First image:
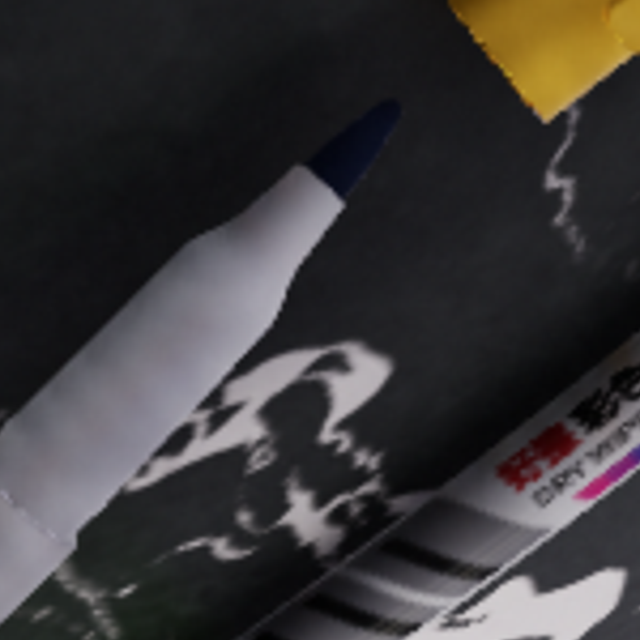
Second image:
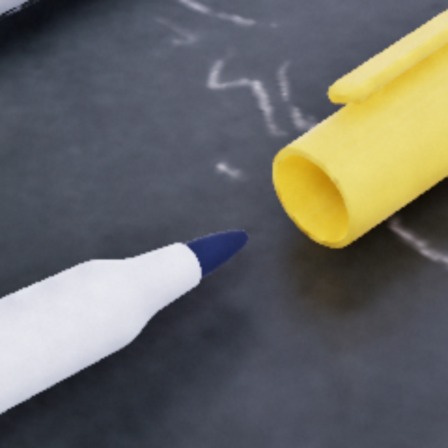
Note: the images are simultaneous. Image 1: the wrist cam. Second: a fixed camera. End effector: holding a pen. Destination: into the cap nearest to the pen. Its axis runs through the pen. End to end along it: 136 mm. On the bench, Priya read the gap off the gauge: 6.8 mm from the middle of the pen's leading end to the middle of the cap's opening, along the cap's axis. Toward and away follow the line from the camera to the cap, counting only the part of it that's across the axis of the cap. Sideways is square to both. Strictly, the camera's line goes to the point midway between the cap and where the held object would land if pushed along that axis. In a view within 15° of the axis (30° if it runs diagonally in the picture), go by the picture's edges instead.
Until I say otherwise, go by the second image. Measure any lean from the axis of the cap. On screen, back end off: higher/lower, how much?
Higher, 7°
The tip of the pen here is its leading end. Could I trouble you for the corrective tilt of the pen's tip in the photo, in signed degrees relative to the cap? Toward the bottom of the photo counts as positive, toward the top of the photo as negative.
-7°
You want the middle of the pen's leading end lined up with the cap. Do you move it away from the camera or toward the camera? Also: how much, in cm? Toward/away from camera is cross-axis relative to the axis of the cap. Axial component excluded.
0.21 cm toward
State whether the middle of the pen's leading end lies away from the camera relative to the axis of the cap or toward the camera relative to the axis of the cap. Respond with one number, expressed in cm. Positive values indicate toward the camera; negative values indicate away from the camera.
-0.21
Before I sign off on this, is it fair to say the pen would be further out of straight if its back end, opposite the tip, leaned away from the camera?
No
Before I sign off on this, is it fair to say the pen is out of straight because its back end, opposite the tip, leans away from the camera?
No
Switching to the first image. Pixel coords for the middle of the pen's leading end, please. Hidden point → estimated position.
[398, 101]
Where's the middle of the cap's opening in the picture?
[495, 61]
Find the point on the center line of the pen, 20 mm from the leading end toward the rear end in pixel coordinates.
[196, 318]
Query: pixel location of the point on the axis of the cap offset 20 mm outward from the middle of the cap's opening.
[264, 243]
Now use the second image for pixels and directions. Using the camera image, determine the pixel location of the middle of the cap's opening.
[311, 199]
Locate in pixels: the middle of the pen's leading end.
[246, 235]
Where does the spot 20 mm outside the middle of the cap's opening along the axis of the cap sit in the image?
[150, 310]
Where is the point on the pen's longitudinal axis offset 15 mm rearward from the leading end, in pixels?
[121, 295]
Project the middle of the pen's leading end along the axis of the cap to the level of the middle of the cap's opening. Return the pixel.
[298, 199]
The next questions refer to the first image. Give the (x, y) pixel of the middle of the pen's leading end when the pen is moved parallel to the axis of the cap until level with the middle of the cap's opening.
[476, 38]
